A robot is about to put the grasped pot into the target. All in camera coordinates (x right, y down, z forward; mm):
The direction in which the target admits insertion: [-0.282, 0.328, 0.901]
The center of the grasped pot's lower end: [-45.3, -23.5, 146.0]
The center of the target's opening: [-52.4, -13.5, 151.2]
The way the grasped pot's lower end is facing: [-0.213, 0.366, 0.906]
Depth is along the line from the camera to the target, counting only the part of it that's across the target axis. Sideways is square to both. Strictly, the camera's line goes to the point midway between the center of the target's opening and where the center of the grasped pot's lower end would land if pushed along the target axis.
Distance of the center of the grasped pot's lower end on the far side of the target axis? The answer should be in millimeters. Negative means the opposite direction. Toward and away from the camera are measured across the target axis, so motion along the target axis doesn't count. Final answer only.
7

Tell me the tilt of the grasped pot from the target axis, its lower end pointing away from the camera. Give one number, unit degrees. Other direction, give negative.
-2

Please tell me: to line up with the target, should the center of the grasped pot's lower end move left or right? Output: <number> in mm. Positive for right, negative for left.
-5

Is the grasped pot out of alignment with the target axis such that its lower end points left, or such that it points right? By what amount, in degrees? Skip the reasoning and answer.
right, 4°
